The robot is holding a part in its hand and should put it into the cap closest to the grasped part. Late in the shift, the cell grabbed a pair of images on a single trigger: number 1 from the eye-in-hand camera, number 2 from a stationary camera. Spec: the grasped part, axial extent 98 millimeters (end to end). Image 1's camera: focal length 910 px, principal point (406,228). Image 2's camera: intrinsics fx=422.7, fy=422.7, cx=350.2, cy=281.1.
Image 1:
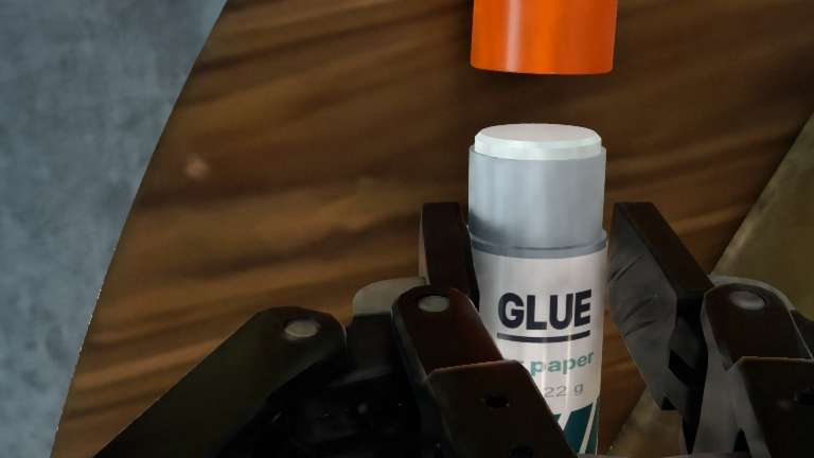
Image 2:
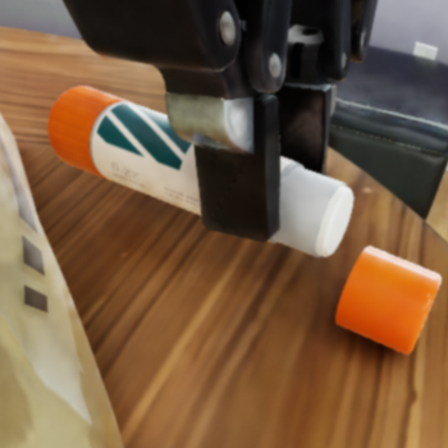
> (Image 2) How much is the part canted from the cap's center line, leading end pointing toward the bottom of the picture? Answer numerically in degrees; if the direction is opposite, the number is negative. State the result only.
-1
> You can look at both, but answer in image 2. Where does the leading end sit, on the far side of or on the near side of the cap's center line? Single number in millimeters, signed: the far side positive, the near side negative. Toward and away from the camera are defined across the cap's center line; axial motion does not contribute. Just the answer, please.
-5.7
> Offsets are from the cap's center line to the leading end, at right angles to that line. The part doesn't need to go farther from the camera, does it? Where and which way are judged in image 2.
Yes, it does.
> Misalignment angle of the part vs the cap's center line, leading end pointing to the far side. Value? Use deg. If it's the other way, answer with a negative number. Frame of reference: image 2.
+2
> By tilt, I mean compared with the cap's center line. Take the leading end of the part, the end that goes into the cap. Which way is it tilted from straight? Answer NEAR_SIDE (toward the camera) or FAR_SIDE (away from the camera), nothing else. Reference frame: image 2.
FAR_SIDE
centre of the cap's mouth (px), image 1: (540,67)
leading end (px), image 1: (537,131)
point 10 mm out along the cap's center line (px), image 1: (537,119)
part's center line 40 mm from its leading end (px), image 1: (531,339)
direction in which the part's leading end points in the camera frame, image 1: [-0.01, -0.97, -0.26]
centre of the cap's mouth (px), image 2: (353,285)
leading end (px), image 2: (341,224)
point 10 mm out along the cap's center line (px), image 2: (325,273)
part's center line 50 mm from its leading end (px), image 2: (202,172)
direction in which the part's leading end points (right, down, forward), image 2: [0.92, 0.36, -0.15]
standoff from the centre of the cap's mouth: 9.8 mm
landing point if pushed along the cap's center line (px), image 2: (370,236)
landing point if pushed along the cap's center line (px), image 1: (541,75)
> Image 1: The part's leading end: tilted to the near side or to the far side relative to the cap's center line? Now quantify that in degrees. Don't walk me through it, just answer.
near side, 1°
